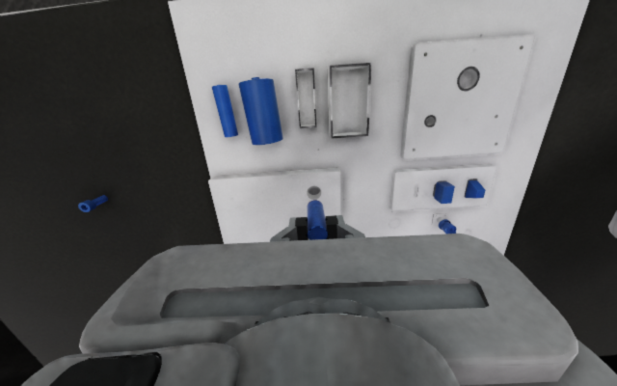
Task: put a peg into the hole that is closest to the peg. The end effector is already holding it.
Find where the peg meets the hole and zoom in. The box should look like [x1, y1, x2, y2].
[250, 160, 350, 260]
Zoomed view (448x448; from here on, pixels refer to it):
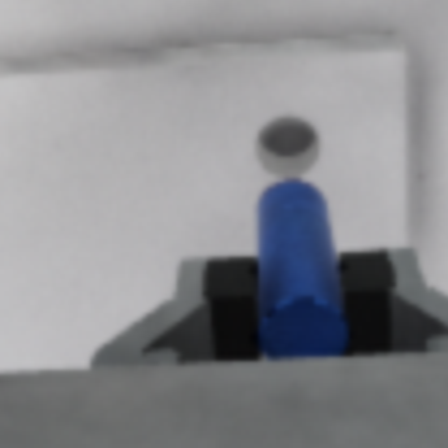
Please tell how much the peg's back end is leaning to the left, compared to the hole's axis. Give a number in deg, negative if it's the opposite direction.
0
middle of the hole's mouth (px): (287, 147)
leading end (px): (291, 210)
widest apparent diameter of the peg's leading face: 73 px
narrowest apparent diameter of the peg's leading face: 65 px
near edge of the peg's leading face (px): (289, 177)
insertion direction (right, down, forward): [-0.01, -0.38, 0.92]
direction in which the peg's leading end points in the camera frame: [-0.01, -0.37, 0.93]
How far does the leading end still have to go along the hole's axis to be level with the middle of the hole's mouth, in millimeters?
Unclear from this far: roughly 26 to 53 mm. A closer look would help.
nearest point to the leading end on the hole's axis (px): (293, 219)
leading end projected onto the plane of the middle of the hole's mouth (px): (286, 140)
